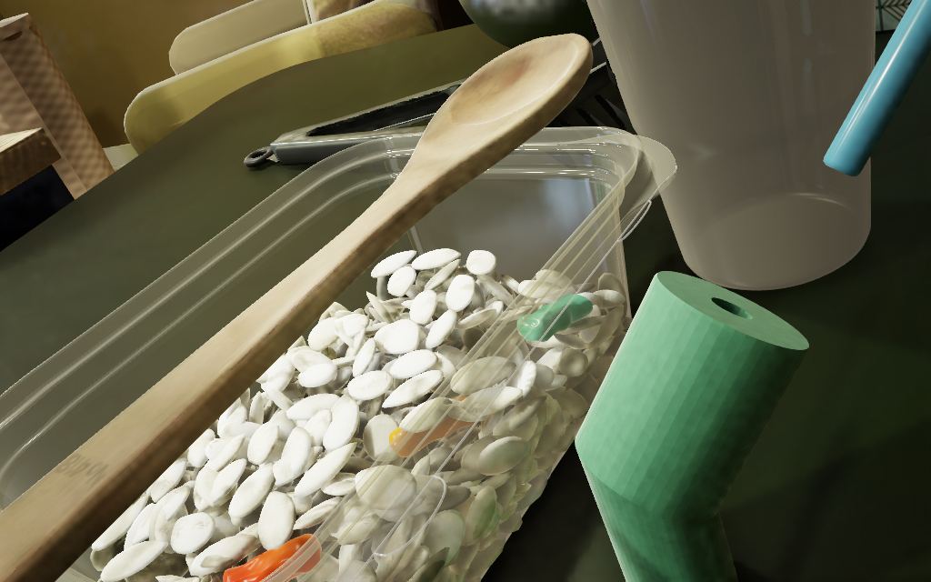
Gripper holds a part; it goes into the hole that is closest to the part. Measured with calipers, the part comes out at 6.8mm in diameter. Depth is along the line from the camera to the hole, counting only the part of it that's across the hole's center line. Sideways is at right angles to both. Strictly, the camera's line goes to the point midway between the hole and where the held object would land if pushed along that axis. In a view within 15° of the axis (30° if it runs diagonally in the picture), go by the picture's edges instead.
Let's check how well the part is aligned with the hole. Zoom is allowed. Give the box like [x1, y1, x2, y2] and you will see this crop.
[521, 20, 931, 430]
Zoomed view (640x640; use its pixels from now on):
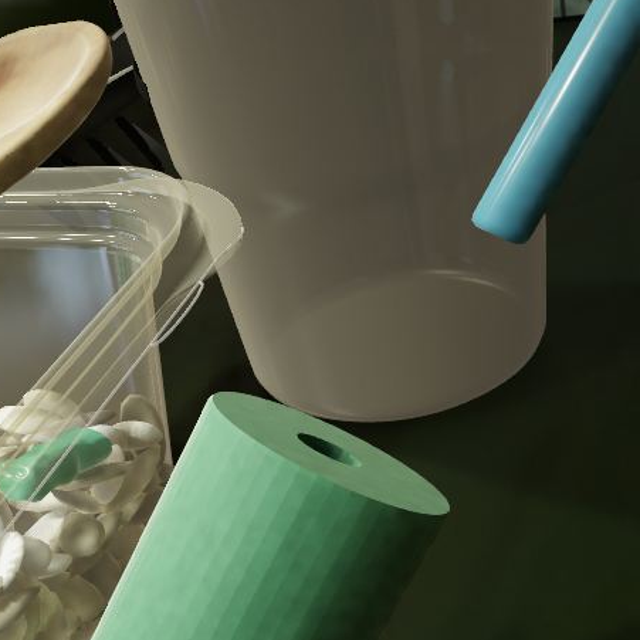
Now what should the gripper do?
Shift the part 5.3 mm left and 3.2 mm toward the camera. Then push it straight in.
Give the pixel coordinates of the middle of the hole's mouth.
[328, 449]
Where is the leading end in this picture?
[495, 235]
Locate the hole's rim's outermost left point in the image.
[297, 434]
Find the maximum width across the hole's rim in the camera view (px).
71 px
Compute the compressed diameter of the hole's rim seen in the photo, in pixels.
14 px
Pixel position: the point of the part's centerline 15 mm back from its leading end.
[565, 113]
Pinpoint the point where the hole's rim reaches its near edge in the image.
[325, 455]
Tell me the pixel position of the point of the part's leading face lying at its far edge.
[495, 234]
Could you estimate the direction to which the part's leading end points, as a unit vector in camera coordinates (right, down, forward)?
[-0.38, 0.87, 0.33]
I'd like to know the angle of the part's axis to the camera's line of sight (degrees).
88 degrees
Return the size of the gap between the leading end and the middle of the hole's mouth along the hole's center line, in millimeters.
30.5 mm
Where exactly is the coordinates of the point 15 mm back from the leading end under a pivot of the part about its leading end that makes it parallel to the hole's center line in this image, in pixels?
[562, 112]
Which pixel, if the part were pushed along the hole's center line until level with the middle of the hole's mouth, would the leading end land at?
[371, 464]
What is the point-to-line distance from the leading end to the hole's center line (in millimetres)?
6.1 mm
